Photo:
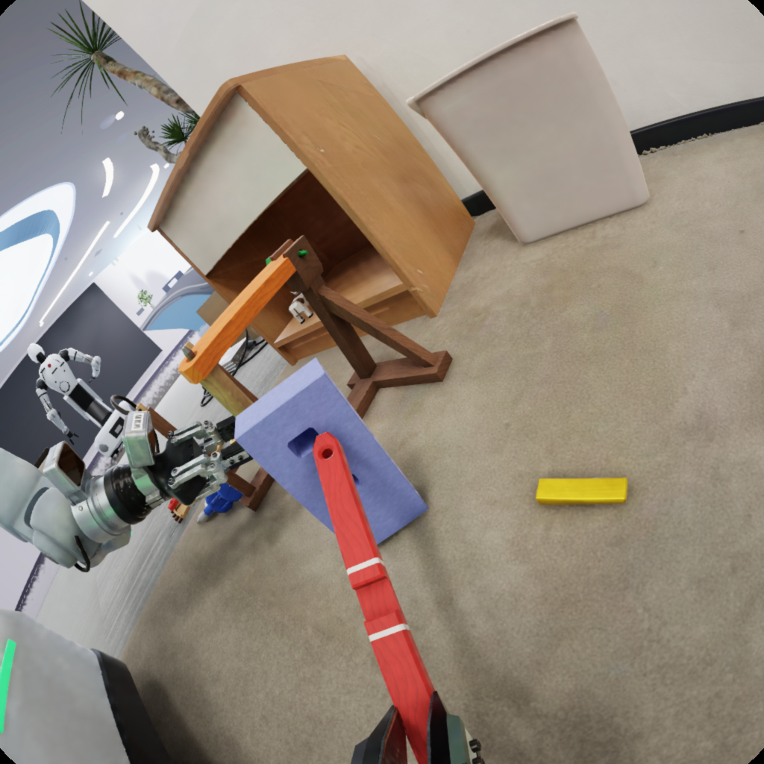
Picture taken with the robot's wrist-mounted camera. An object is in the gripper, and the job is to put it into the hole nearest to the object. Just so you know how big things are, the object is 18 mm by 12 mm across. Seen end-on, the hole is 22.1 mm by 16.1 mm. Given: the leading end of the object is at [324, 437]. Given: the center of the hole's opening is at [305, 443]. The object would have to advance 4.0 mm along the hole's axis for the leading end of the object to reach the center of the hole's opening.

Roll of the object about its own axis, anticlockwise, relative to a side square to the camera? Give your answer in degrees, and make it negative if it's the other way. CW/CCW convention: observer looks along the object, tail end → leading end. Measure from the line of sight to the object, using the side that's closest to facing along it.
14
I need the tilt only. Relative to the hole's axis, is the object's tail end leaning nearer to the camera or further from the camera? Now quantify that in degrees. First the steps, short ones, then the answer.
Leading end at [324, 437]
50 mm back along its center line: [342, 499]
If it were straight, that would be at [342, 480]
The difference has a component of 20.2 px further from the camera
At about 1.35 px/mm, that's 20.2 / 1.35 = 15.0 mm
Its tail end leans asin(15.0 / 50) = 17° that way, so its leading end points nearer to the camera
Answer: further, 17°
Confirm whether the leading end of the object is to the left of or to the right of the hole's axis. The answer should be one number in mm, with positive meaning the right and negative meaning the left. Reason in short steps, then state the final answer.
Leading end at [324, 437], hole at [305, 443]
Gap along the axis ≈ 4.0 mm
Pushed straight in, it lands at [323, 434]
Its miss has a component of 19.4 px to the right
Scale that way ≈ 1.47 px/mm
Offset = 19.4 / 1.47 = 13.2 mm
Answer: 13.2
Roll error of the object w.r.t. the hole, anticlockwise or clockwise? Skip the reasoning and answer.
clockwise
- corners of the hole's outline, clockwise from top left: [285, 444], [311, 425], [325, 441], [299, 459]
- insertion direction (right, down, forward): [-0.33, -0.35, 0.88]
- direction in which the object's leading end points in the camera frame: [-0.32, -0.61, 0.72]
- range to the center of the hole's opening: 25.0 cm
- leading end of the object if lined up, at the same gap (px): [306, 446]
